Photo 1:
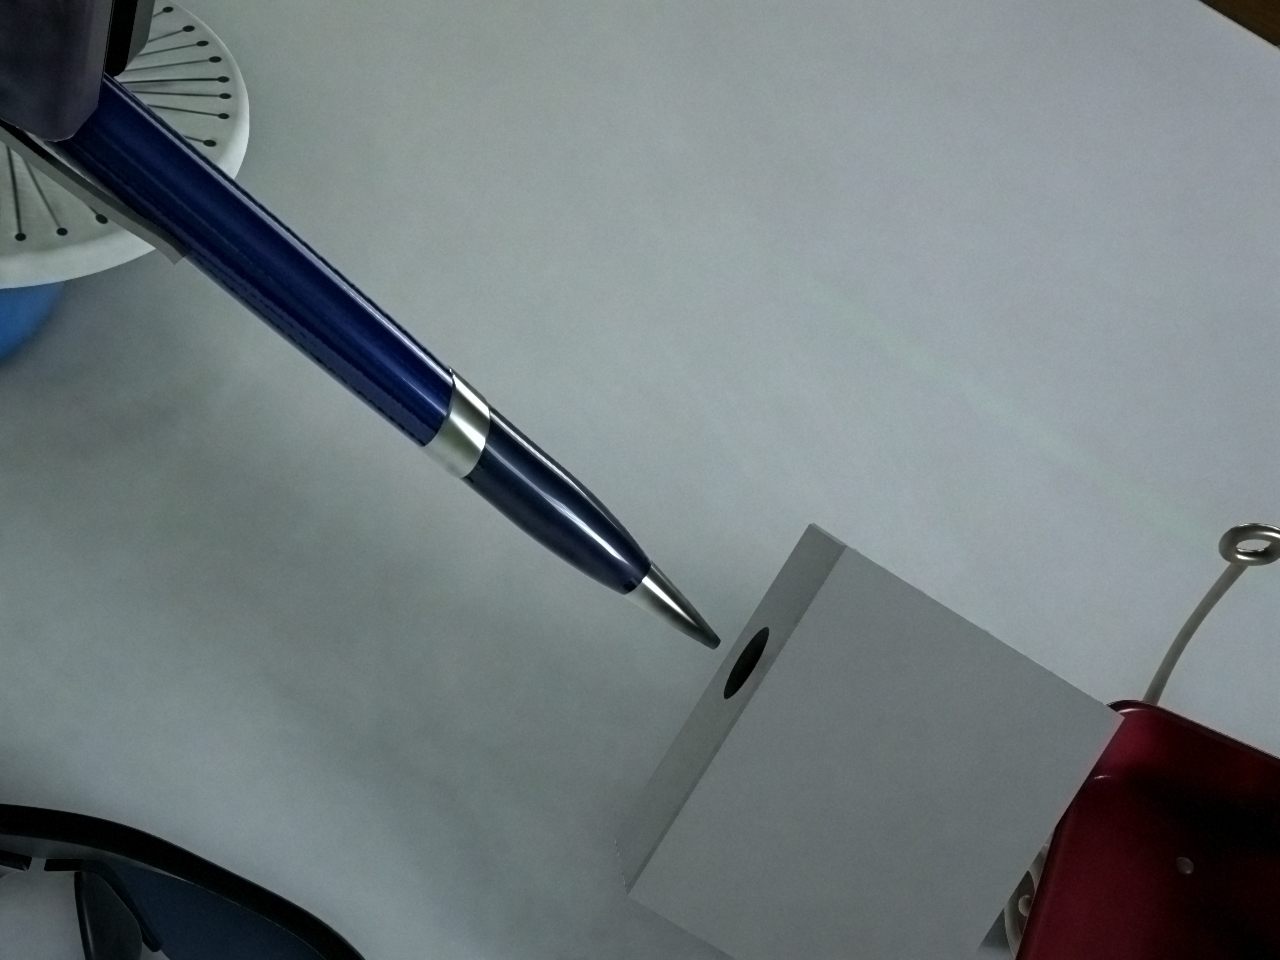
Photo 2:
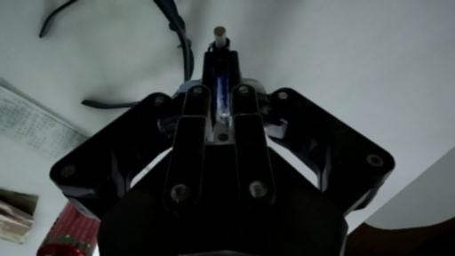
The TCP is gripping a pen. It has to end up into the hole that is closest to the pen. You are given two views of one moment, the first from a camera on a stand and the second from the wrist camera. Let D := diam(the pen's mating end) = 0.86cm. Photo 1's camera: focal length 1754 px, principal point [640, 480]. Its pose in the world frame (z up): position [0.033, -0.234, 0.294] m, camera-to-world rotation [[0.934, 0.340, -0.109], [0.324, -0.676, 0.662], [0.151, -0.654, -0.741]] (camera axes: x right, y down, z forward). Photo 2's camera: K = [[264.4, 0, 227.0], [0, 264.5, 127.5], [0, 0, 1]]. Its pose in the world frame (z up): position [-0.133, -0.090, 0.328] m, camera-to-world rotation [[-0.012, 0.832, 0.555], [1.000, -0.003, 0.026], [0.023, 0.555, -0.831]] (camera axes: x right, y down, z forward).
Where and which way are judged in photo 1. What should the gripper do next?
Swing the pen's back end 8° toward the bottom of the picture and 15° to the far side, pivoting on its leading end. Move the pen 6.2 mm to the near side. Then slide it straight in.
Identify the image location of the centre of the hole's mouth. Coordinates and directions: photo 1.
[746, 662]
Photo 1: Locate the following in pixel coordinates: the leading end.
[716, 644]
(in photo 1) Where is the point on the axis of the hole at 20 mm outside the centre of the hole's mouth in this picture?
[621, 587]
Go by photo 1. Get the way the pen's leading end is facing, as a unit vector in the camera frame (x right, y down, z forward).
[0.71, 0.61, 0.35]
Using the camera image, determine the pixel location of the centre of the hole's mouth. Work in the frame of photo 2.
[223, 137]
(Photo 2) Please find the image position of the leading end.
[226, 131]
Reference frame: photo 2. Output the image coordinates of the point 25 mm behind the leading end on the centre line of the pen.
[226, 121]
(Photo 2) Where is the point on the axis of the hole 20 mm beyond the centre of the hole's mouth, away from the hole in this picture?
[223, 125]
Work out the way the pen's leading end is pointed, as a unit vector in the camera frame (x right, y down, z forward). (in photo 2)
[0.03, 0.38, 0.92]
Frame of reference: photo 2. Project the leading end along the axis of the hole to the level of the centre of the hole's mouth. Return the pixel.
[226, 133]
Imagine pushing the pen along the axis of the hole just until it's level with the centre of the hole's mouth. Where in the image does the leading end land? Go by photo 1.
[737, 657]
